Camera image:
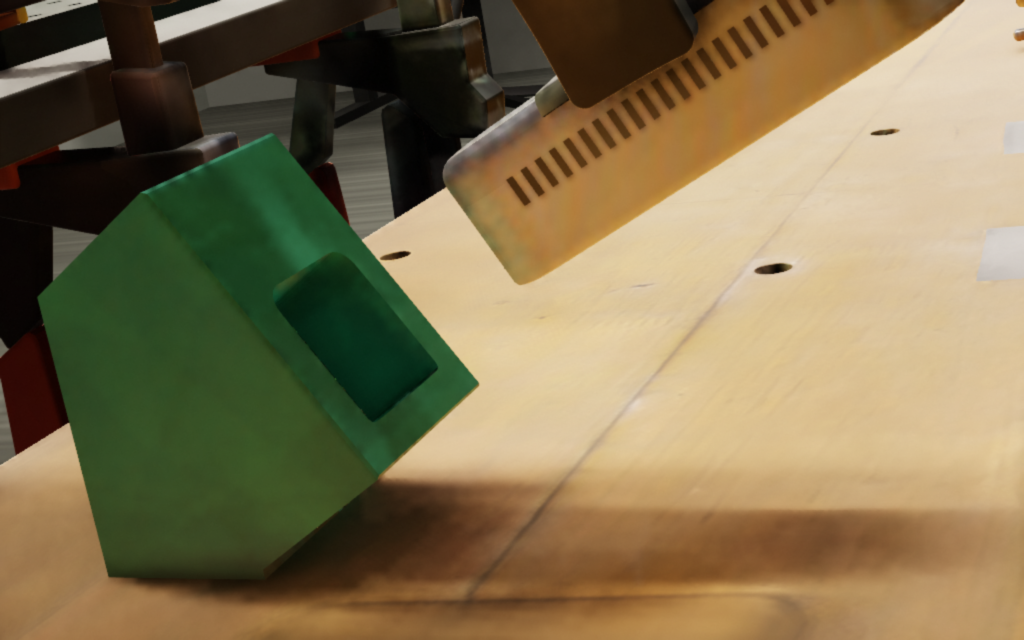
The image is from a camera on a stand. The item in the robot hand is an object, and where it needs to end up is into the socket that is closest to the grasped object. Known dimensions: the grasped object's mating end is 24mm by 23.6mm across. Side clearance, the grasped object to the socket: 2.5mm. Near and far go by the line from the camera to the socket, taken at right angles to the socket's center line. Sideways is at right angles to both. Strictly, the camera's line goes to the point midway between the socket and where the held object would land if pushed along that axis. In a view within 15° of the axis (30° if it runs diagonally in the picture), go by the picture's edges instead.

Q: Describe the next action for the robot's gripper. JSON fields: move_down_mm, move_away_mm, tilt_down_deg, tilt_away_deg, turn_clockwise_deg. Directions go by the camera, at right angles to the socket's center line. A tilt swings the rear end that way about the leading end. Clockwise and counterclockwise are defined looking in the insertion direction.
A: {"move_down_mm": 0.0, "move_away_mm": -0.6, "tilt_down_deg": -6, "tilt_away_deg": -4, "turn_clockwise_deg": 5}
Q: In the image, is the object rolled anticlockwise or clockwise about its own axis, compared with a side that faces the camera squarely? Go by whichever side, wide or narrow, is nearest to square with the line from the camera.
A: Anticlockwise
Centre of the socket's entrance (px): x=356, y=332
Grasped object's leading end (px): x=480, y=225
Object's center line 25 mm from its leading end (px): x=598, y=146
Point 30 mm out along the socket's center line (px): x=470, y=234
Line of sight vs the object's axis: 67°
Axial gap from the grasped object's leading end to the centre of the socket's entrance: 32.4 mm
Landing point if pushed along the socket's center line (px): x=357, y=330
